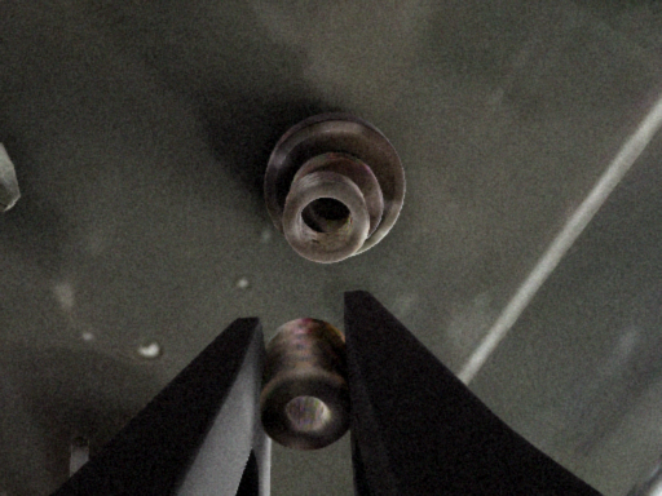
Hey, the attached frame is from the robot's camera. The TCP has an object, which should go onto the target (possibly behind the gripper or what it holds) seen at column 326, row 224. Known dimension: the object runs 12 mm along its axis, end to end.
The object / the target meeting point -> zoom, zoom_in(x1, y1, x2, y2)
zoom_in(50, 90, 450, 490)
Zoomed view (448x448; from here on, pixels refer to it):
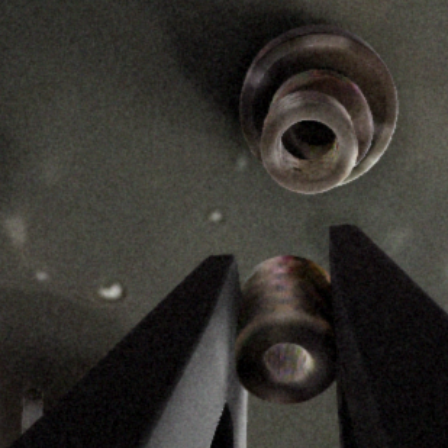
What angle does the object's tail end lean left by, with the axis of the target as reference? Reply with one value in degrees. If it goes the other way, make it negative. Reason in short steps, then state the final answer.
Leading end at x=288, y=293
10 mm back along its center line: x=287, y=349
If it were straight, that would be at x=287, y=348
The difference has a component of 0.3 px left
At about 9.73 px/mm, that's 0.3 / 9.73 = 0.0 mm
Its tail end leans asin(0.0 / 10) = 0° that way
Answer: 0
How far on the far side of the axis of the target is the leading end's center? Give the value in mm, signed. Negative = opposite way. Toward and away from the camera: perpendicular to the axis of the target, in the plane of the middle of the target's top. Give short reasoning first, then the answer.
Leading end at x=288, y=293, target at x=309, y=150
Gap along the axis ≈ 30.0 mm
Pushed straight on, it lands at x=289, y=192
Its miss has a component of 41.7 px to the far side
Scale that way ≈ 5.66 px/mm
Offset = 41.7 / 5.66 = 7.4 mm
Answer: 7.4
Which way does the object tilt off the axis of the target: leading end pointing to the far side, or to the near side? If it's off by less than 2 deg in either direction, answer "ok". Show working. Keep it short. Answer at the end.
Leading end at x=288, y=293
10 mm back along its center line: x=287, y=349
If it were straight, that would be at x=287, y=348
The difference has a component of 1.3 px to the far side
At about 7.94 px/mm, that's 1.3 / 7.94 = 0.2 mm
Its tail end leans asin(0.2 / 10) = 1° that way, so its leading end points to the near side
Answer: ok
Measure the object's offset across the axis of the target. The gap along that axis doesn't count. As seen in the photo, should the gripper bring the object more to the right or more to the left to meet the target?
It should bring it more to the right.
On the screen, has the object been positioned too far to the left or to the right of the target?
It has been positioned too far to the left.
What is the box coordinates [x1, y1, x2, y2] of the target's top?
[260, 103, 358, 195]
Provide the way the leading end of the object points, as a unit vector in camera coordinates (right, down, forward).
[-0.03, -0.39, 0.92]
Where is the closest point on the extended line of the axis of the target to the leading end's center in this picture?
x=316, y=237
